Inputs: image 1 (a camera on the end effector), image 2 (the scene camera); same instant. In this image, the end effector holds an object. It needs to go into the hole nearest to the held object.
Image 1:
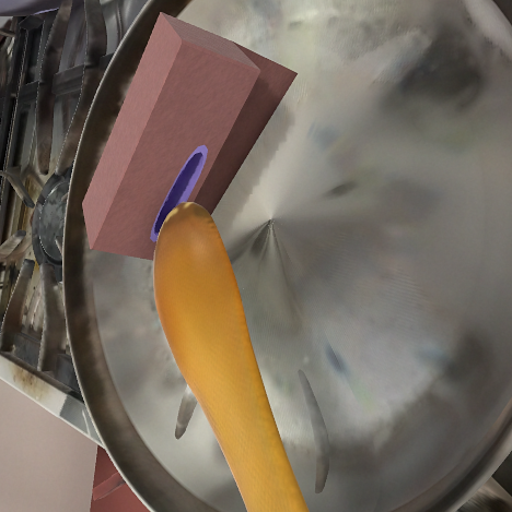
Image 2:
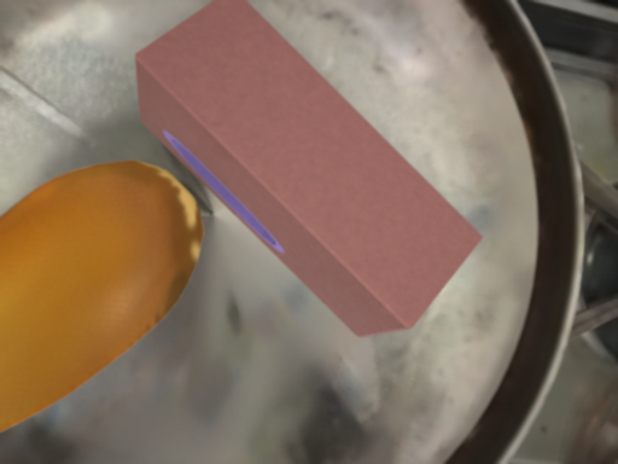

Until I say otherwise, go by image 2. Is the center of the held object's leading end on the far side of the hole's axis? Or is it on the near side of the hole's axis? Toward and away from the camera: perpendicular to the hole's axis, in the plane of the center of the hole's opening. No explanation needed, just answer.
Near side

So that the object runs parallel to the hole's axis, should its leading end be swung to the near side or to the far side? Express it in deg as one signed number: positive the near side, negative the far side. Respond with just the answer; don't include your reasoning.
-1
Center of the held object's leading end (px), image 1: (166, 222)
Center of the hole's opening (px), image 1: (178, 195)
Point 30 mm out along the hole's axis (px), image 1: (198, 241)
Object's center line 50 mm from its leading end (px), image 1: (201, 313)
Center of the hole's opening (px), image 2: (223, 192)
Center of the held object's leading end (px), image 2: (181, 185)
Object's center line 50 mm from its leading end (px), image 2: (22, 318)
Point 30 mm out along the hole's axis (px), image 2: (142, 264)
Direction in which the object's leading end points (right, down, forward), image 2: [0.66, -0.66, 0.37]
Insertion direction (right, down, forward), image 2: [0.65, -0.66, 0.38]
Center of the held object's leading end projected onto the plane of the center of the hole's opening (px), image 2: (203, 166)
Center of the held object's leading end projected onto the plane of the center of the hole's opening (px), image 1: (161, 210)
